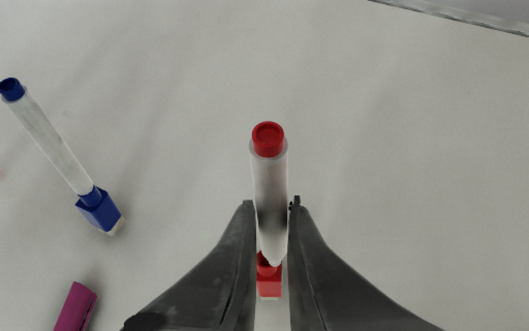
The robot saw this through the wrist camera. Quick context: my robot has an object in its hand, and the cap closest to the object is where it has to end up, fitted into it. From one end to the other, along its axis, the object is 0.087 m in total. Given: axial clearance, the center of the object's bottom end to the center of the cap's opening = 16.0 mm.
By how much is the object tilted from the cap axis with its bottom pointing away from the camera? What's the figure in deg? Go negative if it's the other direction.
1
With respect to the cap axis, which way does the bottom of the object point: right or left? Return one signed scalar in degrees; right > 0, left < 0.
0
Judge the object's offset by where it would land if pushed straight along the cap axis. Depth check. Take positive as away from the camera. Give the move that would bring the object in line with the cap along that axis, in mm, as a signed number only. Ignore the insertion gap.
+9
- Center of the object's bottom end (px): (275, 264)
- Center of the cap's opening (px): (265, 258)
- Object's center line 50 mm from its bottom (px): (271, 205)
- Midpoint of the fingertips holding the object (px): (271, 191)
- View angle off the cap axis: 22°
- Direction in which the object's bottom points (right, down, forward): [0.04, 0.53, 0.85]
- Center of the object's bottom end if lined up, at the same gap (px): (264, 243)
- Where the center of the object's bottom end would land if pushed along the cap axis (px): (276, 278)
